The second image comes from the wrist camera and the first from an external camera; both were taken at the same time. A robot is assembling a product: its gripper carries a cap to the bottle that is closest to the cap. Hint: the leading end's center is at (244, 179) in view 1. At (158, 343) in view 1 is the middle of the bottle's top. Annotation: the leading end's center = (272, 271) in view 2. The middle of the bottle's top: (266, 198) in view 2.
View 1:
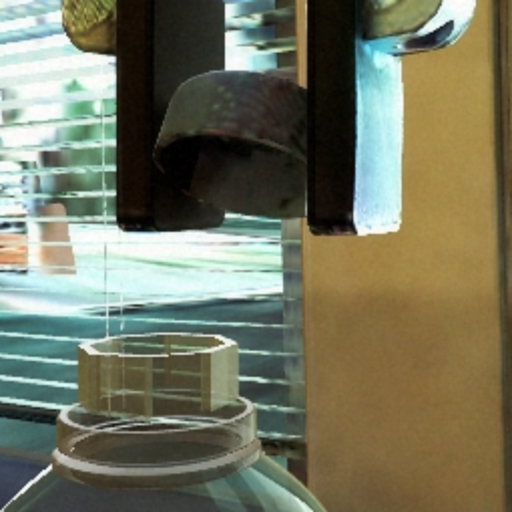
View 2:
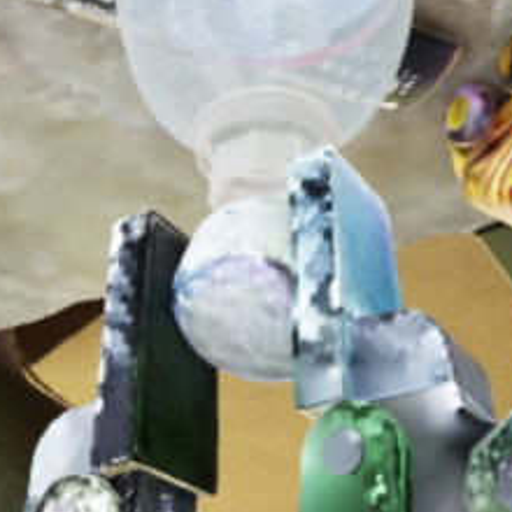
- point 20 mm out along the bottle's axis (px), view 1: (157, 196)
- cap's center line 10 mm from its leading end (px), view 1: (258, 120)
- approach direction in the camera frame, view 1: [0.00, 1.00, 0.00]
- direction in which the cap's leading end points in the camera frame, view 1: [-0.17, 0.89, -0.42]
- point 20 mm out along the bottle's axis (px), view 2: (267, 299)
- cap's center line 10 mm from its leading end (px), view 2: (257, 312)
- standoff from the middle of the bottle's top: 23 mm
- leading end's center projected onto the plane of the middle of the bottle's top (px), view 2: (270, 154)
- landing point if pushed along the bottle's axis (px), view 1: (244, 335)
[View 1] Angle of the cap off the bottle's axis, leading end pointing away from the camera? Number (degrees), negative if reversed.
-24
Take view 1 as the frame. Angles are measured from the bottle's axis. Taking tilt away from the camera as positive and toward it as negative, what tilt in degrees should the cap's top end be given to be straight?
-24°
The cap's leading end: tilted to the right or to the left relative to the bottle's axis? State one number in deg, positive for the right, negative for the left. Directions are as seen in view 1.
-14
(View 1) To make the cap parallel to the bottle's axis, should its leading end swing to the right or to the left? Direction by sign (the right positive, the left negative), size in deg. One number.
14
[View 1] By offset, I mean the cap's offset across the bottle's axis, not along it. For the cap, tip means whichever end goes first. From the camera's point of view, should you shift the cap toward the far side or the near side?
The near side
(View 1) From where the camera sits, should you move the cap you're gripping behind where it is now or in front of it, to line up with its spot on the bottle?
In front
